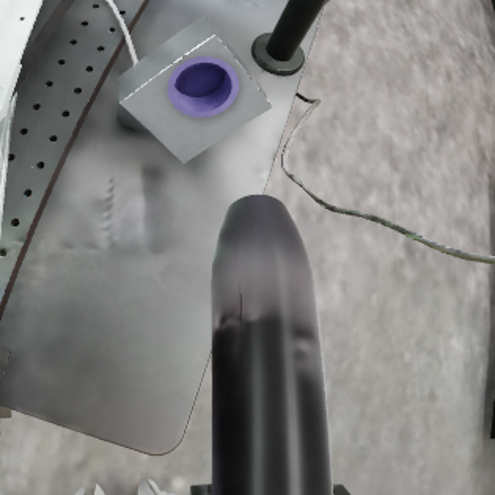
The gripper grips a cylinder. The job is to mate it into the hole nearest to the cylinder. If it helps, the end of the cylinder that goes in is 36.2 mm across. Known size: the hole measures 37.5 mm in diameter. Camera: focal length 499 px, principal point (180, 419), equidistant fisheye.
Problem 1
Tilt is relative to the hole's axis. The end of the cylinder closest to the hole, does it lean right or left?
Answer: It leans right.
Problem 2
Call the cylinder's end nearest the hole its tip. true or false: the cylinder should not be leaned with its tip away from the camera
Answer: false
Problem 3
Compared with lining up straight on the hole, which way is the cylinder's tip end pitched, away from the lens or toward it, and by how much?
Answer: Toward the lens, 8°
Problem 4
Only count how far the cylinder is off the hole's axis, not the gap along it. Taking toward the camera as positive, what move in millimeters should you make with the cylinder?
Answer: -12.1 mm
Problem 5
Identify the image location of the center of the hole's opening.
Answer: (203, 87)
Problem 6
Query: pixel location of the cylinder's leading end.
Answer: (256, 212)
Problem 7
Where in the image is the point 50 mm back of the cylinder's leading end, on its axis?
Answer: (264, 317)
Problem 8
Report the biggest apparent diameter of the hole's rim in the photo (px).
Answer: 58 px
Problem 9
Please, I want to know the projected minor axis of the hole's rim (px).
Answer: 49 px
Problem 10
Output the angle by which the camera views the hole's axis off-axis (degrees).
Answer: 26°
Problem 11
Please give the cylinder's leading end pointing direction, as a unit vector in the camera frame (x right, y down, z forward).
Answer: [0.02, -0.96, 0.29]
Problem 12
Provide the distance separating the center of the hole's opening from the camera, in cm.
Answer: 34.6 cm
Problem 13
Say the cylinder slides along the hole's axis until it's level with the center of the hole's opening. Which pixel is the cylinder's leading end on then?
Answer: (203, 70)
